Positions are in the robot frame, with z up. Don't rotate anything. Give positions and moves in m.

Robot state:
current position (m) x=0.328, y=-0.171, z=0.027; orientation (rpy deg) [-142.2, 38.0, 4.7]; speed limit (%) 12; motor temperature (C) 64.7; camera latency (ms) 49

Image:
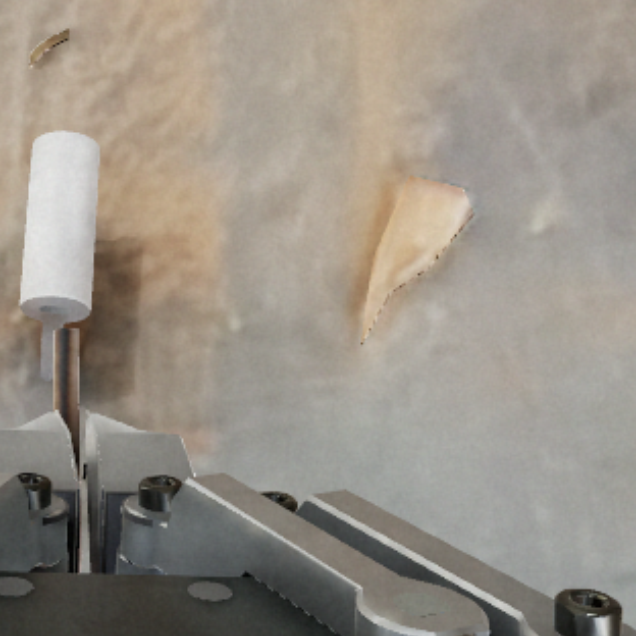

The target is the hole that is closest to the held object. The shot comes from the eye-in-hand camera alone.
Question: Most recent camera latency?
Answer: 49 ms
